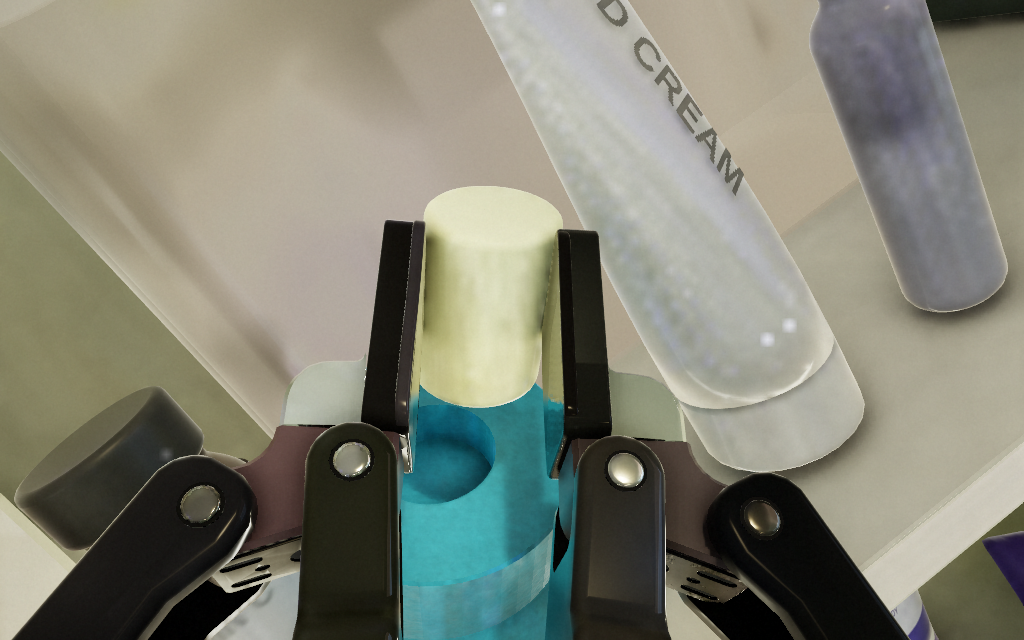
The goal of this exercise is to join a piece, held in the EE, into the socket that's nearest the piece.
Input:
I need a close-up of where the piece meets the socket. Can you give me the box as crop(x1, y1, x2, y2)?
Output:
crop(200, 110, 710, 620)
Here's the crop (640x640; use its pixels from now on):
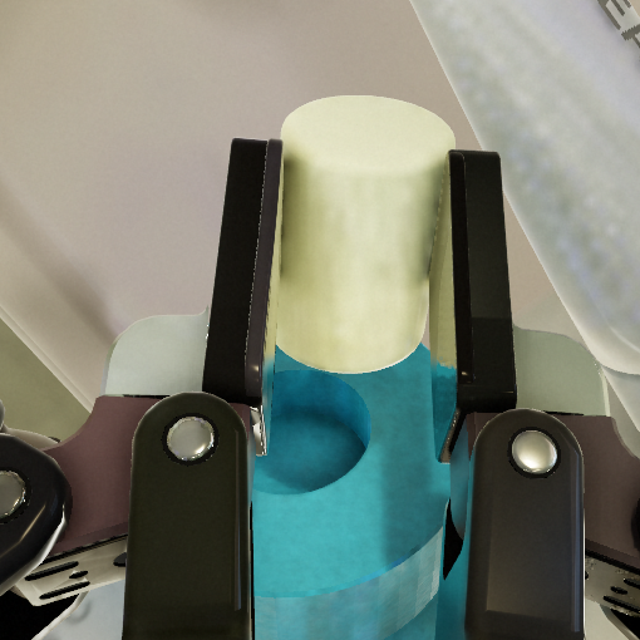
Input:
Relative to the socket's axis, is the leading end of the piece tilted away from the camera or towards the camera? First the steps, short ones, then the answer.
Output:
If it were straight, the piece would be seen about 44° from end-on
It's seen about 54° from end-on
Its back end leans 54 - 44 = 10° away from the camera, so its leading end points towards the camera
Answer: Towards
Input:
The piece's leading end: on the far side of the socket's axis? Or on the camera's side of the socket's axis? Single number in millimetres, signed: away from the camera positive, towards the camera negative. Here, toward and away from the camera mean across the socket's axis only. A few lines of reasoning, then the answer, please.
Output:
Leading end at [346, 328], socket at [293, 428]
Gap along the axis ≈ 26.8 mm
Pushed straight in, it lands at [346, 432]
Its miss has a component of 6.2 px towards the camera
Scale that way ≈ 4.52 px/mm
Offset = 6.2 / 4.52 = 1.4 mm
Answer: -1.4
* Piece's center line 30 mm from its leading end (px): [361, 157]
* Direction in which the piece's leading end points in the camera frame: [-0.10, 0.84, 0.53]
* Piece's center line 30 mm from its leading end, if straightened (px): [346, 177]
